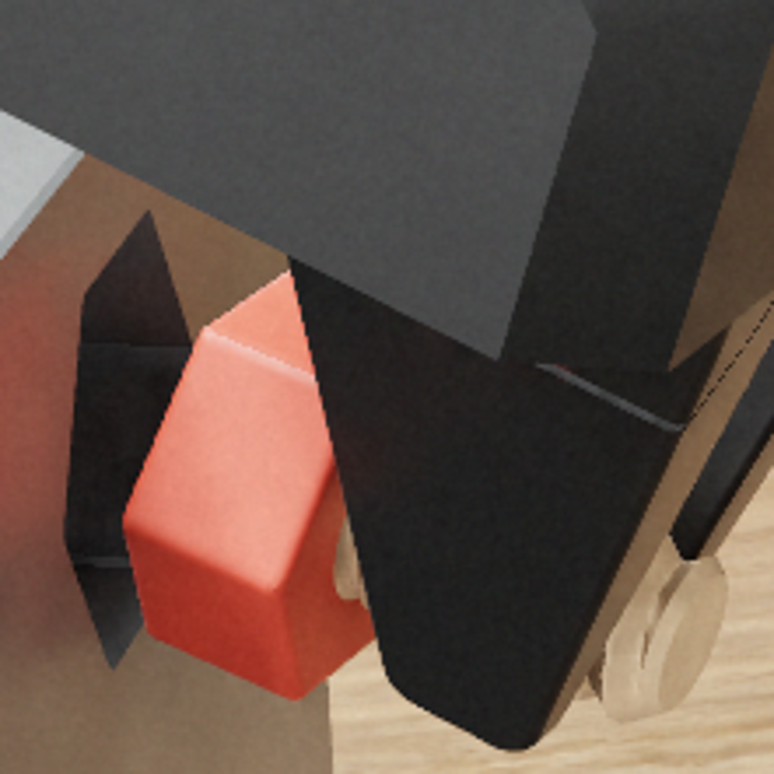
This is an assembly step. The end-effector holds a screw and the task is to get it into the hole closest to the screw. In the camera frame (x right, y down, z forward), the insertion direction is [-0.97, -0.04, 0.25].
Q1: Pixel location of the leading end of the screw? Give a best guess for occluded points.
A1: x=223, y=445
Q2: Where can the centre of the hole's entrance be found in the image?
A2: x=130, y=439
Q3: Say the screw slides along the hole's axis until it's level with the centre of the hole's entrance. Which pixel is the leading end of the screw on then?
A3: x=130, y=440
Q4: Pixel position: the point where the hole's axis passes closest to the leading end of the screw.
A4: x=223, y=444
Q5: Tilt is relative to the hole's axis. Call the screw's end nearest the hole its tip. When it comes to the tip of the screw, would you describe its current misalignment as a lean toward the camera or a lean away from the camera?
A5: Away
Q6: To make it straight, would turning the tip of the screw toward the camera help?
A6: Yes
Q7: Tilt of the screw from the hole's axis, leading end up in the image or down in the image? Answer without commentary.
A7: up
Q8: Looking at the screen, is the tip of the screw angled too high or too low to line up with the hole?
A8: Too high
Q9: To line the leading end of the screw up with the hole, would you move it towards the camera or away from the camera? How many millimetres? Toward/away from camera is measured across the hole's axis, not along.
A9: 0.0 mm
